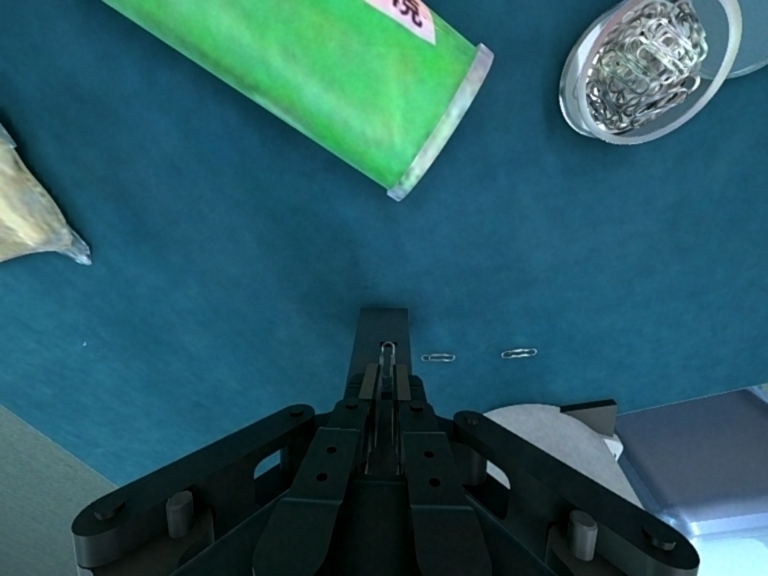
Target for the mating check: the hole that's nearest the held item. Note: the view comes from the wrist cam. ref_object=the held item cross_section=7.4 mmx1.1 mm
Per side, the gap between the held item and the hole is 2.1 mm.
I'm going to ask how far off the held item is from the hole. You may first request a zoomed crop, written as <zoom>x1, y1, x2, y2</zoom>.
<zoom>330, 330, 430, 430</zoom>
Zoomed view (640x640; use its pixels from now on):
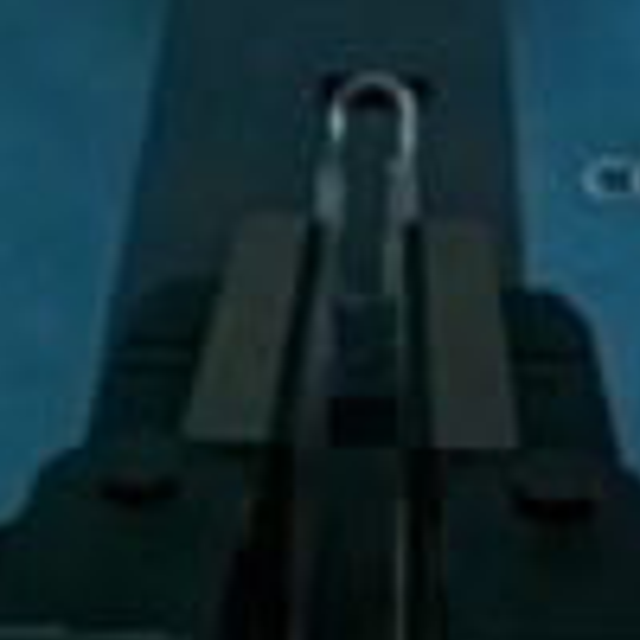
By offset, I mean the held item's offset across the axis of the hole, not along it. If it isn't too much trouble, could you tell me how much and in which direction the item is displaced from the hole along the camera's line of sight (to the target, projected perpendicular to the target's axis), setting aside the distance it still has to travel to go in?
1.6 mm away from the camera
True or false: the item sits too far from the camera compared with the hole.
True
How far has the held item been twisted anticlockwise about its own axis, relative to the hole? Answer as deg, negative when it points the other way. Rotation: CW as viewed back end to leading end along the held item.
5
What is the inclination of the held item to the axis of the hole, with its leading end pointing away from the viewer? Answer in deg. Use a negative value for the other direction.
-6
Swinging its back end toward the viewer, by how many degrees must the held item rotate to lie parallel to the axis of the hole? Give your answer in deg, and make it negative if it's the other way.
6
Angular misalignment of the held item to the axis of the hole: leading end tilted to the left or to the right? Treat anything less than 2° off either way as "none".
none
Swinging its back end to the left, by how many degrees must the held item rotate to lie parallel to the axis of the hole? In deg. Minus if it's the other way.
1
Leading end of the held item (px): (363, 369)
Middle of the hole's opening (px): (362, 420)
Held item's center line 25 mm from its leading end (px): (367, 110)
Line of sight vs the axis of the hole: 42°
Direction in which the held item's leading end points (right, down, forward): [-0.01, 0.92, 0.39]
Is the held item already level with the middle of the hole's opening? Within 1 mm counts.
No
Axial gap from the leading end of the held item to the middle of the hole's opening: 4.1 mm
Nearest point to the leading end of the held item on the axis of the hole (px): (362, 384)
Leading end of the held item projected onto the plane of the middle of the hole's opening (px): (363, 405)
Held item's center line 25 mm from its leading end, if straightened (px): (364, 130)
